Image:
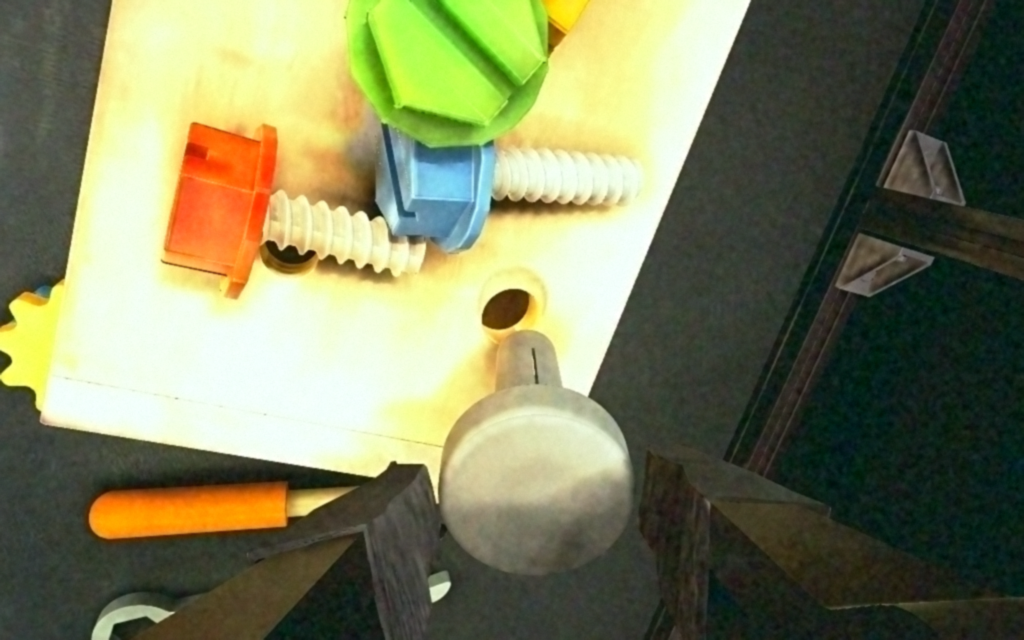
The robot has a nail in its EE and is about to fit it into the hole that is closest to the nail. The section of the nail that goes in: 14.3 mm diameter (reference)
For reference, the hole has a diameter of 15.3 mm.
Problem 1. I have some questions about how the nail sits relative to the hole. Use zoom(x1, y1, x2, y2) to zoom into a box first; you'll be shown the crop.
zoom(440, 240, 680, 480)
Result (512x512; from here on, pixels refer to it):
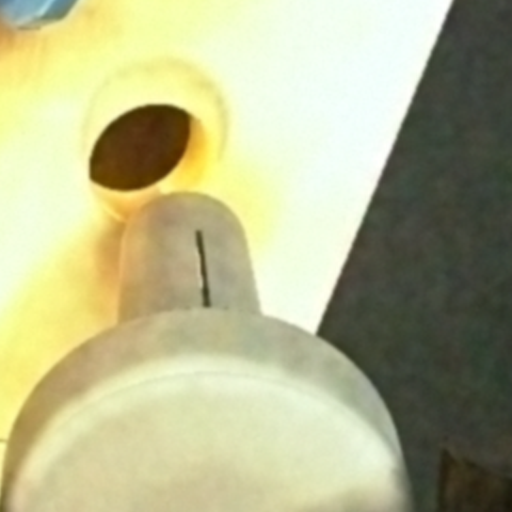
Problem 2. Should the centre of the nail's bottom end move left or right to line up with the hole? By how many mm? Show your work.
Leading end at [184, 247], hole at [152, 166]
Gap along the axis ≈ 12.5 mm
Pushed straight in, it lands at [156, 205]
Its miss has a component of 4.0 px right
Scale that way ≈ 8.25 px/mm
Offset = 4.0 / 8.25 = 0.5 mm
Final answer: 0.5 mm left
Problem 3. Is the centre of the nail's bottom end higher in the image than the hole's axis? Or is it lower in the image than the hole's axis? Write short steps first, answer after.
Leading end at [184, 247], hole at [152, 166]
Gap along the axis ≈ 12.5 mm
Pushed straight in, it lands at [156, 205]
Its miss has a component of 39.7 px down in the image
Scale that way ≈ 7.86 px/mm
Offset = 39.7 / 7.86 = 5.1 mm
Final answer: Lower
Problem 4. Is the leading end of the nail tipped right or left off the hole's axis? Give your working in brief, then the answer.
Leading end at [184, 247]
30 mm back along its center line: [194, 387]
If it were straight, that would be at [269, 377]
The difference has a component of 72.2 px left
At about 10.5 px/mm, that's 72.2 / 10.5 = 6.9 mm
Its tail end leans asin(6.9 / 30) = 13° that way, so its leading end points right
Final answer: Right
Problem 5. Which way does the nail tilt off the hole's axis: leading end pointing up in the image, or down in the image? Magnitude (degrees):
1° up
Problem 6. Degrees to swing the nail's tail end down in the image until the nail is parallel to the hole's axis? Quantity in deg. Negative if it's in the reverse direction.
-1
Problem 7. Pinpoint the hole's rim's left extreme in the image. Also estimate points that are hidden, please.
[88, 172]
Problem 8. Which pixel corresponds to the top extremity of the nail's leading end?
[184, 189]
